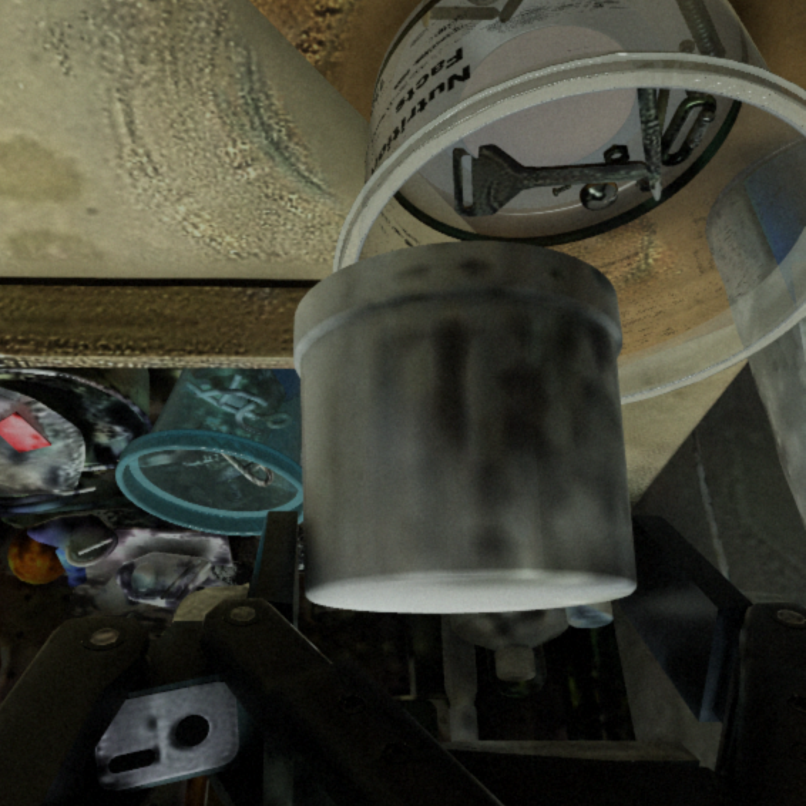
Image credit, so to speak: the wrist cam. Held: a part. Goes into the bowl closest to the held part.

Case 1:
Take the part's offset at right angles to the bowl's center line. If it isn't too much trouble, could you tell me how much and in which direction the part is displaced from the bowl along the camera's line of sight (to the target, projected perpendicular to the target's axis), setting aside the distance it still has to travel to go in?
7.8 mm toward the camera

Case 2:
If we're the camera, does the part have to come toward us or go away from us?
away from us

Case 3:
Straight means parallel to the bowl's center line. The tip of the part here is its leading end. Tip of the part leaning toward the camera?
Yes

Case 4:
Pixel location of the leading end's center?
(452, 324)

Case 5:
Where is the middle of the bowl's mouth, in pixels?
(580, 287)

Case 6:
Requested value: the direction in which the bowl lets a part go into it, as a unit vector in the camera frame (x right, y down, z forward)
[0.00, -0.85, 0.53]

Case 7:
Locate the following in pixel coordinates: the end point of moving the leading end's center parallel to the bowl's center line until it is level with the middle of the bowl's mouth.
(449, 286)

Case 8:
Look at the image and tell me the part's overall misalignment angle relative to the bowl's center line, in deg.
11
